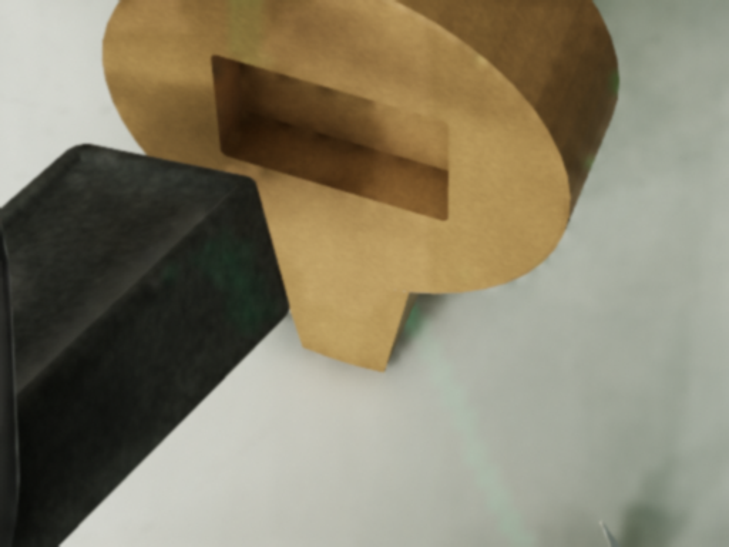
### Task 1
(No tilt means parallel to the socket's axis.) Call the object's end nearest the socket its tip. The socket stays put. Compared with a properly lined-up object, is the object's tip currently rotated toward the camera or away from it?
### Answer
The tip is rotated 8° away from the camera.
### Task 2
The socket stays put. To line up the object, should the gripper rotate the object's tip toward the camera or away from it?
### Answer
Rotate the tip 8° toward the camera.
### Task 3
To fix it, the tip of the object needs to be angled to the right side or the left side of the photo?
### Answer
It needs to be angled to the left side.
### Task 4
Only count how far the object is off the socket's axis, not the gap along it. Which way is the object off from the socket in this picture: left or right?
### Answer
left
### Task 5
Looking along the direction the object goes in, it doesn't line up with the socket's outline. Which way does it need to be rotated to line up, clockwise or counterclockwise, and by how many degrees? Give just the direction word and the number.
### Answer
clockwise 19
